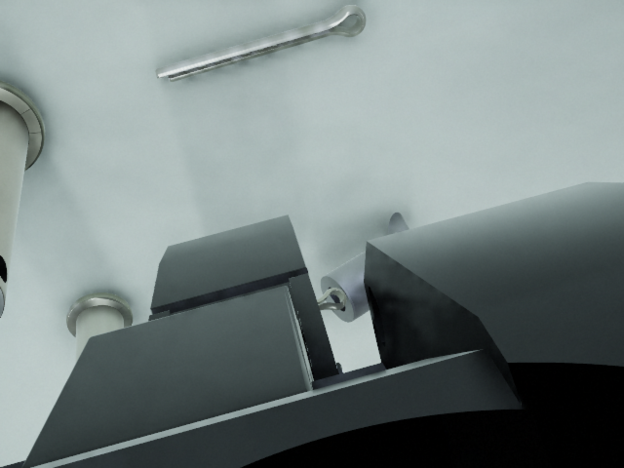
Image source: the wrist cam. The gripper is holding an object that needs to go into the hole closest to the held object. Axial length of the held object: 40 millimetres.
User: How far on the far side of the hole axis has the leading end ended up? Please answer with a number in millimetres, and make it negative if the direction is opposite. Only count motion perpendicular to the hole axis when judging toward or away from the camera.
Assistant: -6.6
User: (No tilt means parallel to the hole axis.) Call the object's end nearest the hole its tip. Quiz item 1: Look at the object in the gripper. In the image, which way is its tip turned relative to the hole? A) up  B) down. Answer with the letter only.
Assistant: B
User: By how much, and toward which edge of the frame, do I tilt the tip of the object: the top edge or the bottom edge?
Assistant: 10.5° toward the top edge
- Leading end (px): [345, 295]
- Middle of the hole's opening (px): [336, 299]
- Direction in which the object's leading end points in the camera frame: [0.87, -0.28, 0.39]
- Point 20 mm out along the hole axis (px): [279, 335]
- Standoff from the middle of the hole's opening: 0.1 mm
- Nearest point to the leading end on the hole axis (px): [336, 299]
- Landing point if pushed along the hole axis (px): [345, 295]
